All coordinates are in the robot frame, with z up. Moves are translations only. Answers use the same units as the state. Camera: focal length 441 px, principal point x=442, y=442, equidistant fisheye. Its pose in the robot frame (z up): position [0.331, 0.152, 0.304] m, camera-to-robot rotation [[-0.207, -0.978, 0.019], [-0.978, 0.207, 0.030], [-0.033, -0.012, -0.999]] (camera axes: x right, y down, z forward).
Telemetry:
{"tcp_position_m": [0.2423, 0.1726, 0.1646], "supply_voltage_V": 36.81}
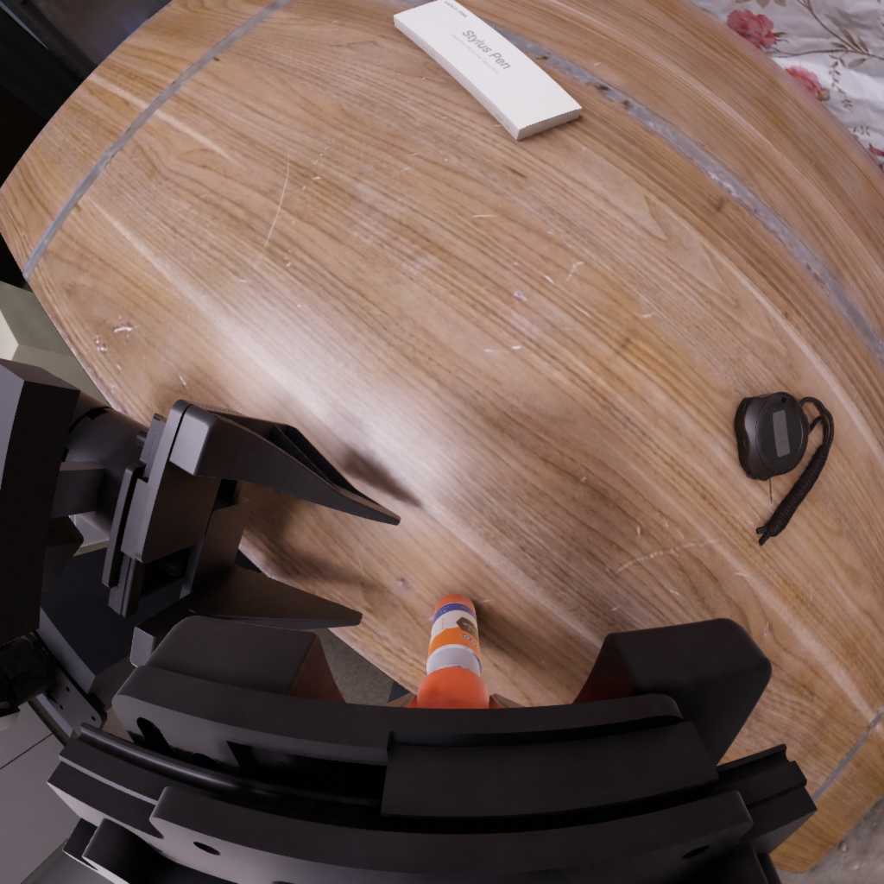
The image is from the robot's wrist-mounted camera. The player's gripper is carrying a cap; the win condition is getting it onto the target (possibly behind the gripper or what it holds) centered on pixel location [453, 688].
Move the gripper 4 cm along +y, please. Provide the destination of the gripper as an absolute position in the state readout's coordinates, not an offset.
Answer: [0.2423, 0.2126, 0.1646]
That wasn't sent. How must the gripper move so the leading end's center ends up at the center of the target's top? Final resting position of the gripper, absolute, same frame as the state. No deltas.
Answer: [0.2314, 0.1746, 0.1403]
